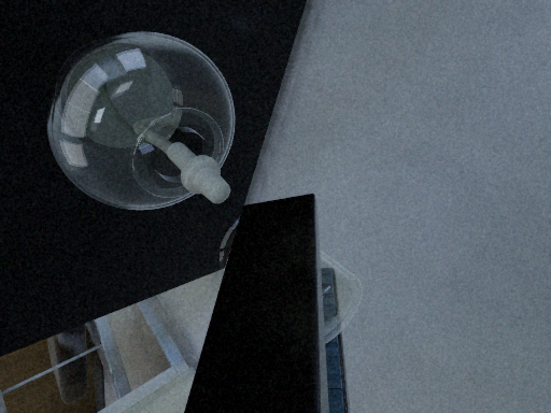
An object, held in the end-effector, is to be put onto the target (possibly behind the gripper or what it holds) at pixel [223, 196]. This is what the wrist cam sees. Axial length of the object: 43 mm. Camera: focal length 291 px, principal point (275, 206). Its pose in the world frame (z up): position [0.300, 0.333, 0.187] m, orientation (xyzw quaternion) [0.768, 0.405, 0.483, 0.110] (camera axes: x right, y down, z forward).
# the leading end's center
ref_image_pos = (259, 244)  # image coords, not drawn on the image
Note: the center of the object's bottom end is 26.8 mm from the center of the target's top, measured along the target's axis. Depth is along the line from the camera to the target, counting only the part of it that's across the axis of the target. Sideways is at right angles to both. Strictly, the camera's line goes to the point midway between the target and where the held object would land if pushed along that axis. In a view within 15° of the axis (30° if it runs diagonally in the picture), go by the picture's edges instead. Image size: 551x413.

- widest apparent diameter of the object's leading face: 92 px
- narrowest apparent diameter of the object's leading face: 63 px
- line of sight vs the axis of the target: 51°
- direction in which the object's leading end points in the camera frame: [-0.57, -0.40, 0.71]
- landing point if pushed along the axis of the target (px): (220, 205)
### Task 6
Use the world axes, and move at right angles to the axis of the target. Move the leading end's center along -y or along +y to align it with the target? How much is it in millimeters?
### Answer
+y, 3.1 mm
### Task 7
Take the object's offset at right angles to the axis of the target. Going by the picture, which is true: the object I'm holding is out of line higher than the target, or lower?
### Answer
lower
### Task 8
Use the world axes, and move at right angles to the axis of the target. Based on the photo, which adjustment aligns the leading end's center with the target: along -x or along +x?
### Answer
-x
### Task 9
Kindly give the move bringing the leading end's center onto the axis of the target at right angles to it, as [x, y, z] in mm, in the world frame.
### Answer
[-3.4, 3.1, 0.0]
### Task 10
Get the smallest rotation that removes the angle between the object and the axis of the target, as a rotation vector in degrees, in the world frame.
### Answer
[0, 16, 0]
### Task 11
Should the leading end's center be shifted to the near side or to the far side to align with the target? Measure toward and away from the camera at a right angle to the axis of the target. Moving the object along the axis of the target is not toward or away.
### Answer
near side
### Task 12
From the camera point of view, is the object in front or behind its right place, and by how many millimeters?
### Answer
Behind, 3.0 mm
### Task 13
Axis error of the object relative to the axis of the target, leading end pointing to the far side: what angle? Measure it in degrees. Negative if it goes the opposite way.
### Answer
15
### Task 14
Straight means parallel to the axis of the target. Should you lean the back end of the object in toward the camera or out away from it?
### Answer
away
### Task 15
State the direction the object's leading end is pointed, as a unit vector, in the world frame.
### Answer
[0.27, 0.00, -0.96]
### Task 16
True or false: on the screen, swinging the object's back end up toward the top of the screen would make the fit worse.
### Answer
True
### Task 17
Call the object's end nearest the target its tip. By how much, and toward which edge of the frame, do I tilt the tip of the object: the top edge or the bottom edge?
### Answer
2° toward the top edge
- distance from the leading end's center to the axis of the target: 4.6 mm
